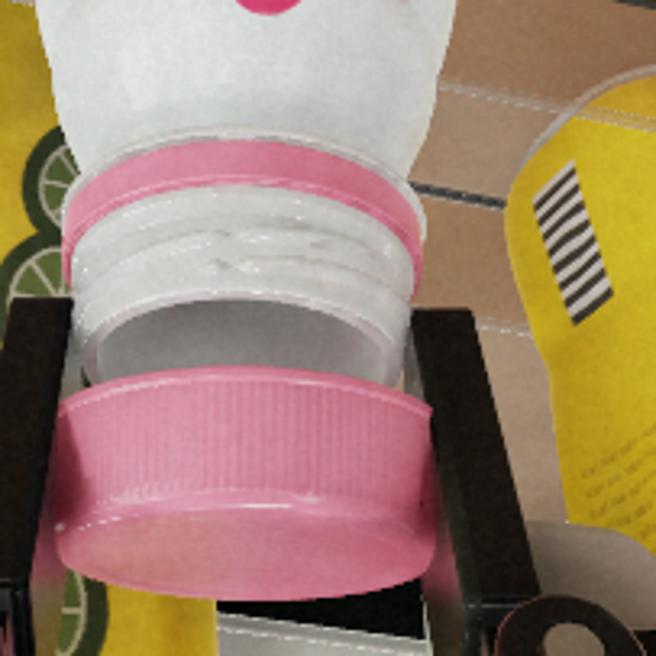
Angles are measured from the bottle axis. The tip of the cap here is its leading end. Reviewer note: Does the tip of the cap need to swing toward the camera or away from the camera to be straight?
The tip needs to swing 6° away from the camera.

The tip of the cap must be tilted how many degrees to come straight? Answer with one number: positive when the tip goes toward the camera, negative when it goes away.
-6°

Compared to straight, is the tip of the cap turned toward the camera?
Yes
